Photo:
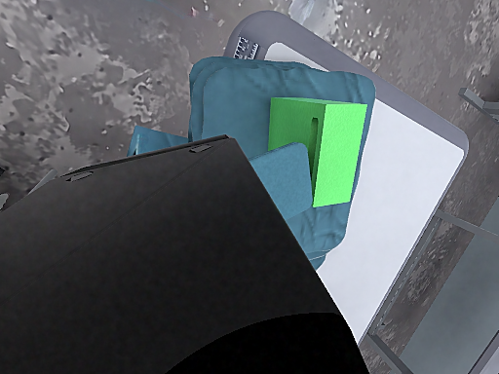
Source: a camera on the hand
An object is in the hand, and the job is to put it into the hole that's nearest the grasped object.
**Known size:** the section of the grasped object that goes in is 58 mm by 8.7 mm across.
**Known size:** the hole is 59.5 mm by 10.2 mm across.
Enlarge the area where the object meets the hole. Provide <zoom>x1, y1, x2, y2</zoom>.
<zoom>180, 30, 400, 250</zoom>
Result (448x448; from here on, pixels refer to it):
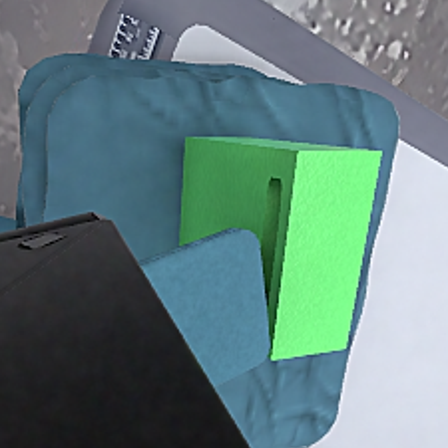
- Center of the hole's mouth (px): (267, 252)
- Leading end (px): (259, 293)
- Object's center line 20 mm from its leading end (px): (218, 311)
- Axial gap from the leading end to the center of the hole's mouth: 0.89 cm
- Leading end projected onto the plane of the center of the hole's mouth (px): (278, 291)
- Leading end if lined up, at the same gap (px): (248, 254)

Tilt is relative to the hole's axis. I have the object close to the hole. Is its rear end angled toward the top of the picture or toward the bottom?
Bottom

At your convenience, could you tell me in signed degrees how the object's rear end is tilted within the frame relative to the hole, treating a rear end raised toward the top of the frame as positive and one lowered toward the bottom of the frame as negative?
-14°

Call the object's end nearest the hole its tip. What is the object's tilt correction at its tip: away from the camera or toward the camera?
The tip needs 4° toward the camera.

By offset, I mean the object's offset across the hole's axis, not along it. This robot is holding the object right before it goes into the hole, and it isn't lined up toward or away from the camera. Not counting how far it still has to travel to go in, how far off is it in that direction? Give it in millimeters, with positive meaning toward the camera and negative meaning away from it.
+5.6 mm

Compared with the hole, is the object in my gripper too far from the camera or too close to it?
It's too close to the camera.

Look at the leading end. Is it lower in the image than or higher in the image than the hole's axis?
Lower
